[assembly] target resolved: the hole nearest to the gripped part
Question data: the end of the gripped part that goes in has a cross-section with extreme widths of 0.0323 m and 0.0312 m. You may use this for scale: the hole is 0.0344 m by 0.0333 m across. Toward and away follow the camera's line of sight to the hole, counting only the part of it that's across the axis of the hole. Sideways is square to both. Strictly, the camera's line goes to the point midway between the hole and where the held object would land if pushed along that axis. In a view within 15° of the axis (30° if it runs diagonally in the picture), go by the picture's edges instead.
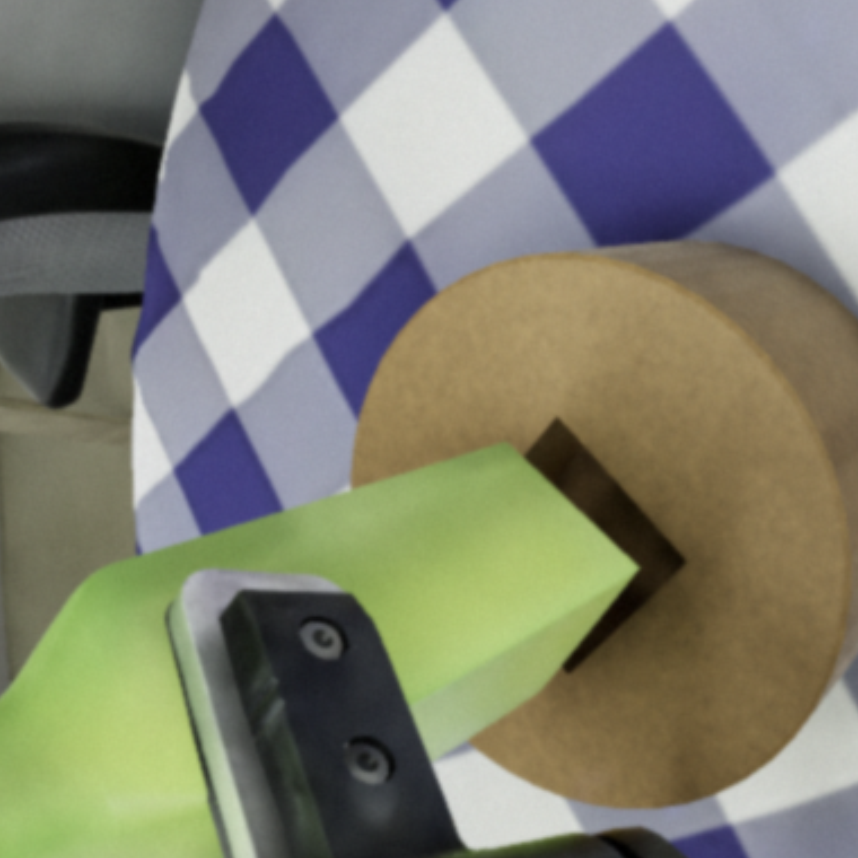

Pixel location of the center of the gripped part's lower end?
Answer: (532, 565)
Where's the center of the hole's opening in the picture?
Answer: (563, 550)
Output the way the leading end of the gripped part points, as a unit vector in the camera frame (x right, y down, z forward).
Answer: [0.64, -0.11, 0.76]
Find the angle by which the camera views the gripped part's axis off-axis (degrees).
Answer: 38°
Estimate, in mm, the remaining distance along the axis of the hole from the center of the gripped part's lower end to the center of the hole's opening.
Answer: 7 mm
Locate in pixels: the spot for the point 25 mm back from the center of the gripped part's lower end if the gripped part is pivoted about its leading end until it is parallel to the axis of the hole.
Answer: (440, 613)
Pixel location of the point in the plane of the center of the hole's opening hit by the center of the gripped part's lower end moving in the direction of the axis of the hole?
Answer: (553, 554)
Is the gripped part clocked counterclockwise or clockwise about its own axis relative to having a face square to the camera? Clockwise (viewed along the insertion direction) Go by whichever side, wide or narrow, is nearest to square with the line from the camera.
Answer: counterclockwise
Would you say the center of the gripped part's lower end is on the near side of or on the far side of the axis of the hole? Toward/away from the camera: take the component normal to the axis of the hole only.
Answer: far side
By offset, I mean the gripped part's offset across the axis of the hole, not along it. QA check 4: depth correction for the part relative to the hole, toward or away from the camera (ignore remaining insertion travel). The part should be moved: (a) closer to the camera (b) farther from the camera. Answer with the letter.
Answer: a
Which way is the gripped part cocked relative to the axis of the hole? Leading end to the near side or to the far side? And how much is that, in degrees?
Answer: 0°
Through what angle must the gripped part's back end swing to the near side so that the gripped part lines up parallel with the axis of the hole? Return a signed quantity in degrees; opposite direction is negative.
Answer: 0
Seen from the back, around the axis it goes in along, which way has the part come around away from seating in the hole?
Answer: Counterclockwise
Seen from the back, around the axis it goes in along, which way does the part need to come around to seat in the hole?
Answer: Clockwise
